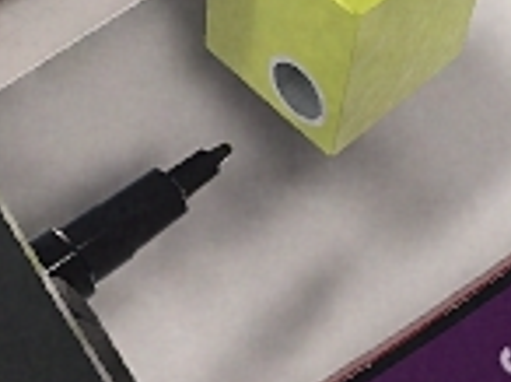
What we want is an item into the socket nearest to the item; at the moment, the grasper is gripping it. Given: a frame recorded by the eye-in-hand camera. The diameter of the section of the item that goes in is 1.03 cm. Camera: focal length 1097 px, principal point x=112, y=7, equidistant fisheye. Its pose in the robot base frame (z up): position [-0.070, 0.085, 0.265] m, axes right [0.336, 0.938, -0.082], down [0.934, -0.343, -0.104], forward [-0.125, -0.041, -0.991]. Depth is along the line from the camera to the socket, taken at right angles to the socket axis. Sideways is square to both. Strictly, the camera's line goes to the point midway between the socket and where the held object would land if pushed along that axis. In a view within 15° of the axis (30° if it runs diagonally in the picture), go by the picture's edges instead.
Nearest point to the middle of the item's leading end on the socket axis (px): x=236, y=135
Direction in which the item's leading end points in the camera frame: [0.78, -0.50, 0.38]
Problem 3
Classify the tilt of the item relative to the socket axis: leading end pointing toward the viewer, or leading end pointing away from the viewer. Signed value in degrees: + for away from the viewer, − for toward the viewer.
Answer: 0
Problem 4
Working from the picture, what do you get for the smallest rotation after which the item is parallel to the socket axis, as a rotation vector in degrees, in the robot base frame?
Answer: [0, 0, -1]
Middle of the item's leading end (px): x=232, y=144
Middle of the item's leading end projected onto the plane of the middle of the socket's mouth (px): x=291, y=100
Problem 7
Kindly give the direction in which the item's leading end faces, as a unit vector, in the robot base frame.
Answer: [-0.25, 0.89, -0.39]
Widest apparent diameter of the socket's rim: 68 px
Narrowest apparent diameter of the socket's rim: 32 px
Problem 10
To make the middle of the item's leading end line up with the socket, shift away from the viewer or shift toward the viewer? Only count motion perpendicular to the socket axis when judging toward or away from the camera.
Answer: Toward
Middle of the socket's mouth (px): x=297, y=91
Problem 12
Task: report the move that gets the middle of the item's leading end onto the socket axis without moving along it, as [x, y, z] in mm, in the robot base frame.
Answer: [-1.4, 1.3, 3.6]
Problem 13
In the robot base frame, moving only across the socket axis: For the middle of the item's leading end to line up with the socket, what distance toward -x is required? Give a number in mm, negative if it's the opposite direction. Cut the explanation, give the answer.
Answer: +1.4
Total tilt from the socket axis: 1 deg
